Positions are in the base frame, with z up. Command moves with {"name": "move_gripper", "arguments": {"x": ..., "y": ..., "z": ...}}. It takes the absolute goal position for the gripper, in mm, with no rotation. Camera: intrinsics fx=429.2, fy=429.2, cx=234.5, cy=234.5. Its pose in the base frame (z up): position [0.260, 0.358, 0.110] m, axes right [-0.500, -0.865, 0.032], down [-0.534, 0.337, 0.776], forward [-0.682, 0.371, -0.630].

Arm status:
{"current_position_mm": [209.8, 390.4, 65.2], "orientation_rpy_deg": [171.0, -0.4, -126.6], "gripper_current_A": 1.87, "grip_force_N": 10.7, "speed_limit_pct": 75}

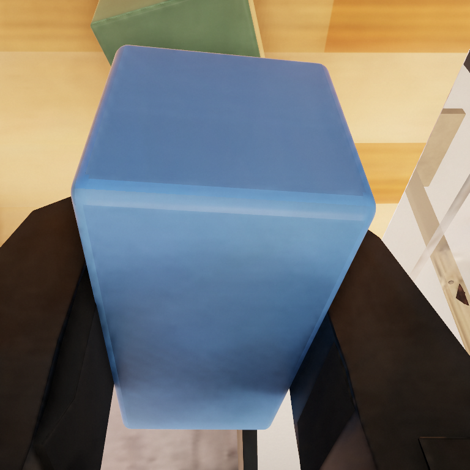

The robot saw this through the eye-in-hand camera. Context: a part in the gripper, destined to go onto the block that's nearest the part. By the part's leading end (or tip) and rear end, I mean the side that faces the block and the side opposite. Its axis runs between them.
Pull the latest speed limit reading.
75%

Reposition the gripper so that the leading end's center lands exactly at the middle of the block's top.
{"name": "move_gripper", "arguments": {"x": 207.0, "y": 392.1, "z": 38.1}}
